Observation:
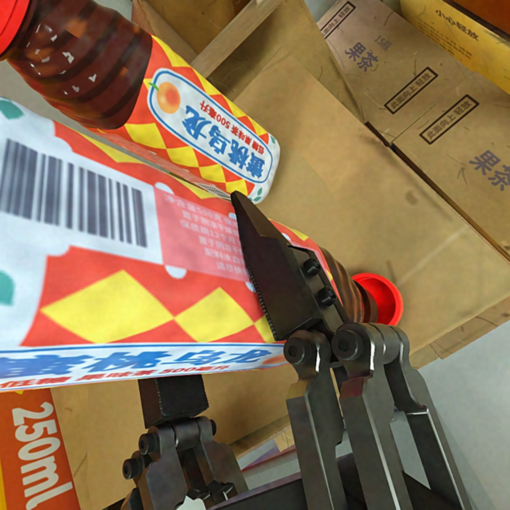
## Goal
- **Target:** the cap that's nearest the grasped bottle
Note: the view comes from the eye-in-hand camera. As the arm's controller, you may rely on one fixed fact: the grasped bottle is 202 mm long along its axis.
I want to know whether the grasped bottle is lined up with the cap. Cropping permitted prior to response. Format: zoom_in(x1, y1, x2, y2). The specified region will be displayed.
zoom_in(160, 170, 470, 480)
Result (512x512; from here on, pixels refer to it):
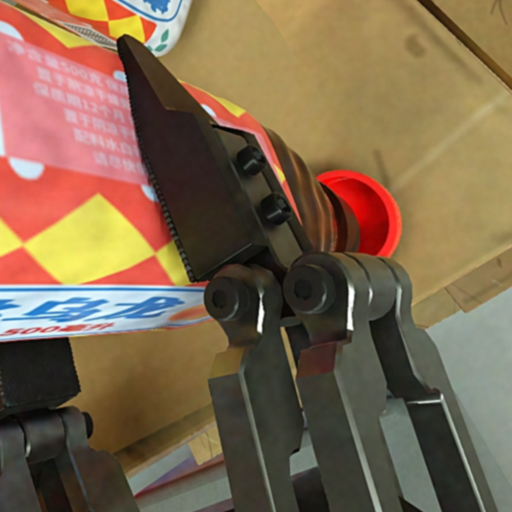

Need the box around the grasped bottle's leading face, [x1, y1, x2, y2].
[275, 189, 360, 282]

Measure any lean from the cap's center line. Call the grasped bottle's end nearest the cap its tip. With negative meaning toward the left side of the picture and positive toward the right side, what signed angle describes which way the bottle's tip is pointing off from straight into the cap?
+12°

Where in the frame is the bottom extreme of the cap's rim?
(343, 268)

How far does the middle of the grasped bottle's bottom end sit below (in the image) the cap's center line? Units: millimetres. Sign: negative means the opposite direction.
5

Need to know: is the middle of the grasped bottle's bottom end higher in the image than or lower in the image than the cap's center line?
lower

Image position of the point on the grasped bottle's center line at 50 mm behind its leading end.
(234, 222)

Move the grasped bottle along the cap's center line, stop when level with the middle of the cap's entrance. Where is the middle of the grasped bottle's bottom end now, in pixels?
(325, 235)

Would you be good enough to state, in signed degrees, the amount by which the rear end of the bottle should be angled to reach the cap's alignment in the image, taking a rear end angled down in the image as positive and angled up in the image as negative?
+4°

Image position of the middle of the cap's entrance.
(341, 221)

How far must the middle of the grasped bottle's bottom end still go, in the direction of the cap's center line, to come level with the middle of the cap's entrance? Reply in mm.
Can't tell exactly from nearly end-on: probably 0 to 18 mm. A side view would help.

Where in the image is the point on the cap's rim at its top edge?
(338, 176)

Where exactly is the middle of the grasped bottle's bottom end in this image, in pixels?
(315, 235)

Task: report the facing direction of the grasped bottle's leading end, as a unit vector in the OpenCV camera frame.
[0.69, 0.20, 0.70]
